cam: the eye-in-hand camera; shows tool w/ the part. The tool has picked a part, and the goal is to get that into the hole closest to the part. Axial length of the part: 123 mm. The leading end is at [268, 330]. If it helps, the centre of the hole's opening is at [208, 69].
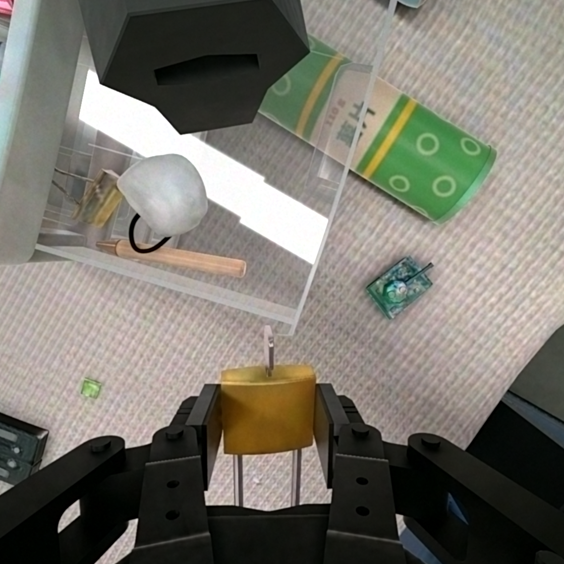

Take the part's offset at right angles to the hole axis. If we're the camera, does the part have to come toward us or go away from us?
away from us
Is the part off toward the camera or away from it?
toward
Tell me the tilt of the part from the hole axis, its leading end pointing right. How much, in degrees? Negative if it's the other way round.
12
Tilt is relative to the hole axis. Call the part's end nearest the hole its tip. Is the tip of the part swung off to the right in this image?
Yes.
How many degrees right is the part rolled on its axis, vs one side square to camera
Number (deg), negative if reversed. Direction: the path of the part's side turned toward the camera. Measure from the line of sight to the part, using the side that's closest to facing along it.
7
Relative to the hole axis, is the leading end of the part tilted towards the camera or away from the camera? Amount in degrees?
towards, 14°
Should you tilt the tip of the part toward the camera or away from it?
away
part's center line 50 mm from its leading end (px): [268, 439]
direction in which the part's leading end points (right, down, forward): [0.02, -0.95, -0.31]
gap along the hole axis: 101.4 mm
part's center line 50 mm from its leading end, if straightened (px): [295, 453]
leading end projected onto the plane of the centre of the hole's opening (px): [208, 52]
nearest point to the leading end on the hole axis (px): [265, 326]
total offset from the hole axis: 11.0 mm
